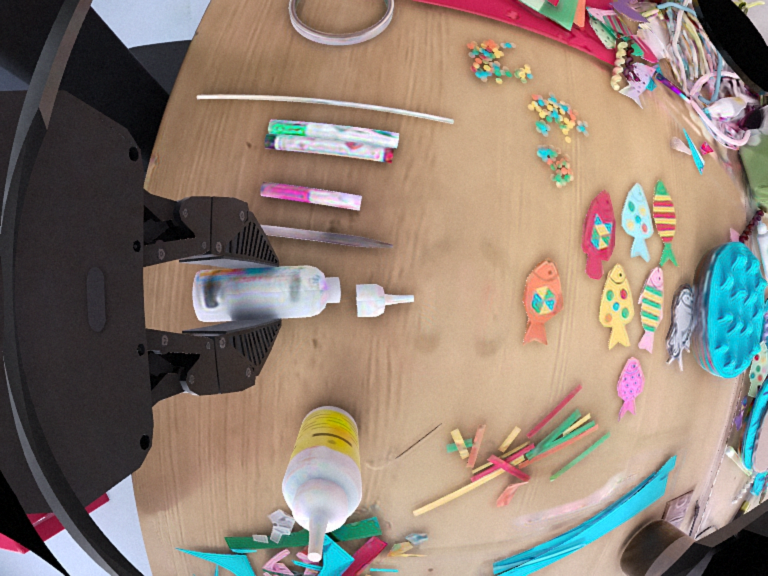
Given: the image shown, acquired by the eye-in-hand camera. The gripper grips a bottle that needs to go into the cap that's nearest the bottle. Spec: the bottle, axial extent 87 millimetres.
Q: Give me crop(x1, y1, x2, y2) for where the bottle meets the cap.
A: crop(240, 190, 380, 330)
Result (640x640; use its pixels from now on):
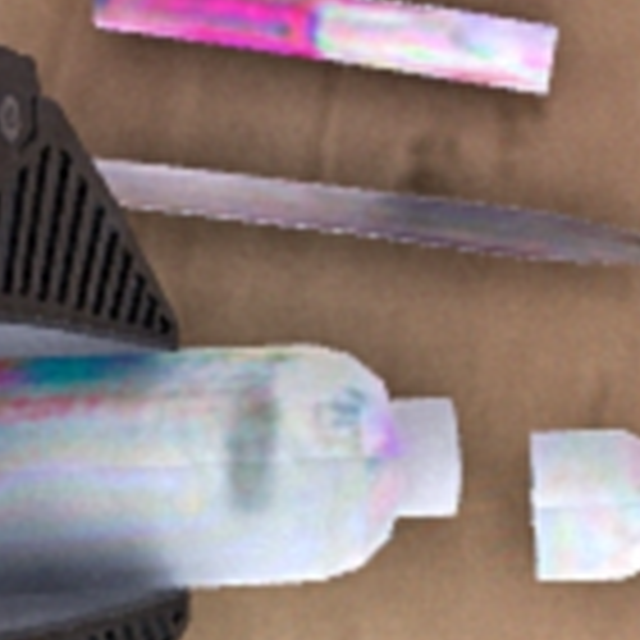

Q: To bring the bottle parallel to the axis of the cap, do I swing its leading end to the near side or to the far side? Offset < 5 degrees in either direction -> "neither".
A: Near side

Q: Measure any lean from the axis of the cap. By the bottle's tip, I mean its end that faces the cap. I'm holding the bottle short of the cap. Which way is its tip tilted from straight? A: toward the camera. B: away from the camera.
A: B

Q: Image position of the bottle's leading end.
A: (450,456)

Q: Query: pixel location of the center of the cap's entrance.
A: (534,507)

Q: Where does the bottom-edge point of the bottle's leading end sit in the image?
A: (453,514)

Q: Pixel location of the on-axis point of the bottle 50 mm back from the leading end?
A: (74,473)

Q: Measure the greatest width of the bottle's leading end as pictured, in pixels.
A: 116 px

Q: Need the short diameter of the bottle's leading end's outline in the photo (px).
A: 17 px

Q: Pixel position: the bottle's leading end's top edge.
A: (447,398)

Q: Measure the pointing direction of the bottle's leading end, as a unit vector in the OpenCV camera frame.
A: [0.96, -0.04, 0.27]

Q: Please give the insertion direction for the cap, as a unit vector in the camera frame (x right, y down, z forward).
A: [0.99, -0.04, 0.10]

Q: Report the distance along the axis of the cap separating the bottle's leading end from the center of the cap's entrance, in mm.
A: 11.0 mm

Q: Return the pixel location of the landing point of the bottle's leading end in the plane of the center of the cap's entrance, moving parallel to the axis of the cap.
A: (532,453)

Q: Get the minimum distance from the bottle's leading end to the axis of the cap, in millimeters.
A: 7.2 mm
